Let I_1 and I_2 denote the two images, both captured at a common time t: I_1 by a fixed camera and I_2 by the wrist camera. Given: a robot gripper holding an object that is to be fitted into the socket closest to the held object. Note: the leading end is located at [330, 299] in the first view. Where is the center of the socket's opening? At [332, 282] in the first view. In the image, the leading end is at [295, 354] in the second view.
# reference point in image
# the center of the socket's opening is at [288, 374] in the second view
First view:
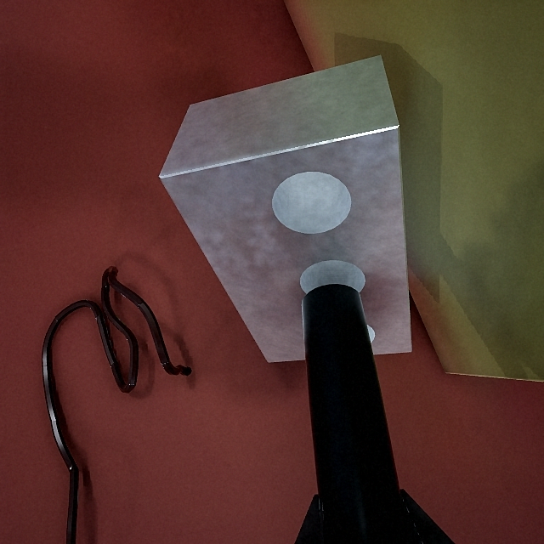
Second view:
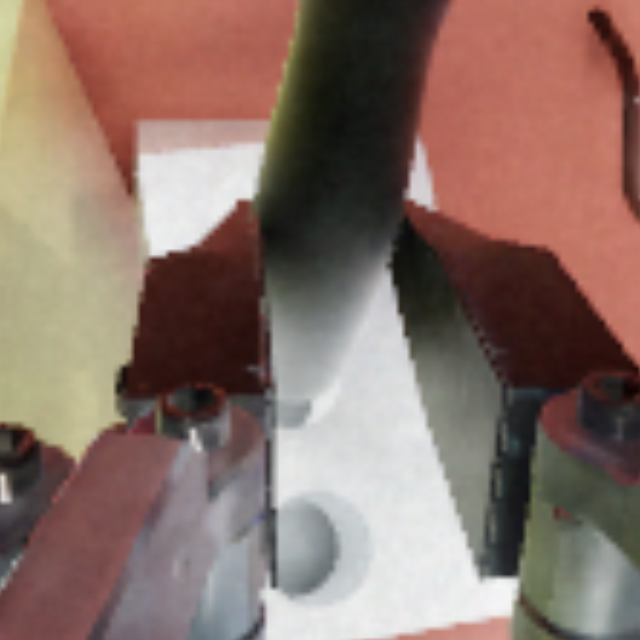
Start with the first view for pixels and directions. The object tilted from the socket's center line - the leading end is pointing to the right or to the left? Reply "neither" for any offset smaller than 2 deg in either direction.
Left
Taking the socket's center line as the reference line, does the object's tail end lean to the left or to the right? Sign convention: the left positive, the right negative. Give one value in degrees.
-6
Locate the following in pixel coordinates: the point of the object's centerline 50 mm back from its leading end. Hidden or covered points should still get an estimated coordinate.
[355, 462]
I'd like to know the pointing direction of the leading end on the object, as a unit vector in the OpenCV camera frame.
[-0.04, -0.80, 0.60]
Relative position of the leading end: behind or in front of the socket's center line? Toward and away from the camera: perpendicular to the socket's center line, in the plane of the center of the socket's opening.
Behind
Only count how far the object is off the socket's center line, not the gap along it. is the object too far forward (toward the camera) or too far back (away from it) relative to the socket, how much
too far back, 3 mm
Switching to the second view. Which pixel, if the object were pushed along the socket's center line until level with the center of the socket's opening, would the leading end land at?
[291, 359]
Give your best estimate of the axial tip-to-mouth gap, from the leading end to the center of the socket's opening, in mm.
5 mm
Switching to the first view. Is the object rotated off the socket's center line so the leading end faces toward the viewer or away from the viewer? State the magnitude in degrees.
Toward, 5 deg
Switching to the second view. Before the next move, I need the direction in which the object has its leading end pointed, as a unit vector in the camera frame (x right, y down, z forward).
[-0.01, 0.36, 0.93]
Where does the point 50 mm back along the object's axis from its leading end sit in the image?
[314, 262]
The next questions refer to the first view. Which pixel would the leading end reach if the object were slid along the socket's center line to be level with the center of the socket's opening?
[330, 287]
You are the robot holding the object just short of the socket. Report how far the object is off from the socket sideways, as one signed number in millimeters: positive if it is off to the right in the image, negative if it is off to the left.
-1 mm
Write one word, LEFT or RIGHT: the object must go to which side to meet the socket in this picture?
RIGHT
